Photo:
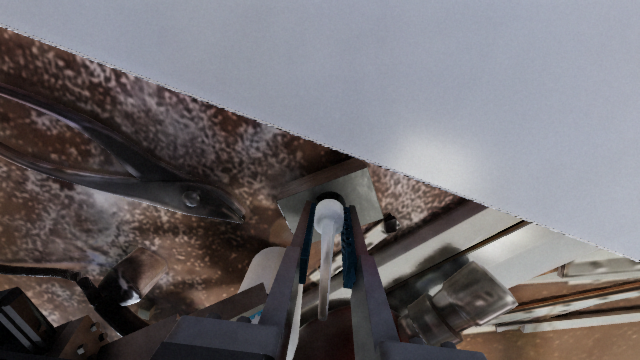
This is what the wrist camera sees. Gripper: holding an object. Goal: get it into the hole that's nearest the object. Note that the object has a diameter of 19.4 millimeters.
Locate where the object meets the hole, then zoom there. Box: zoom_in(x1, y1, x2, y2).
zoom_in(270, 160, 440, 330)
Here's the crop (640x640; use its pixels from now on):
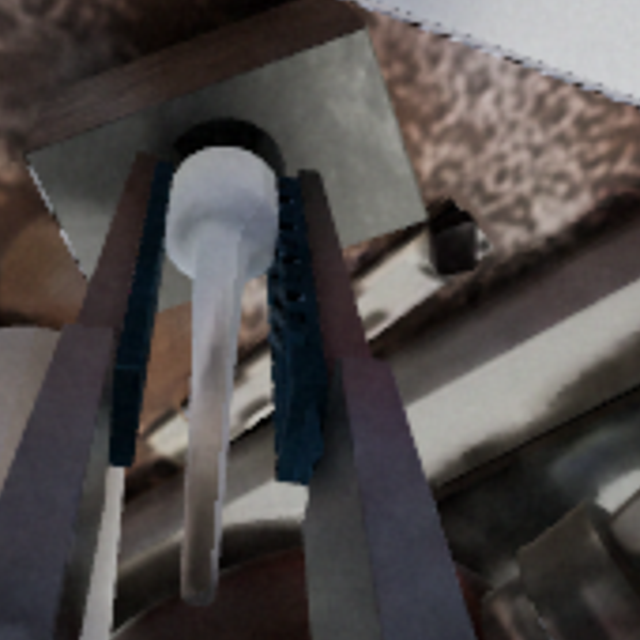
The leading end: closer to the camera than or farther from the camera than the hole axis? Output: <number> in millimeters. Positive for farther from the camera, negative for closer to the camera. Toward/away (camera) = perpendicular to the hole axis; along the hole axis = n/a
0.5
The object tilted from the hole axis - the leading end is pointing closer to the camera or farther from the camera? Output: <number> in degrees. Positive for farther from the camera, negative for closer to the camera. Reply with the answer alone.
-2
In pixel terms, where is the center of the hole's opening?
(224, 174)
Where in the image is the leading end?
(224, 194)
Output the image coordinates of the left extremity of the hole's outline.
(163, 184)
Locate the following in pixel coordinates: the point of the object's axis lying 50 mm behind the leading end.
(209, 418)
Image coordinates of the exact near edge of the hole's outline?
(214, 118)
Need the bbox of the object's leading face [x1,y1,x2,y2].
[170, 145, 280, 241]
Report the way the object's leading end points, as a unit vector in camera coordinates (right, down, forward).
[0.08, -0.37, 0.93]
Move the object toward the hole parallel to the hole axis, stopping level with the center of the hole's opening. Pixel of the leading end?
(222, 177)
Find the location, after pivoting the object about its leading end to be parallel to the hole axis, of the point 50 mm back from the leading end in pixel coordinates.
(258, 402)
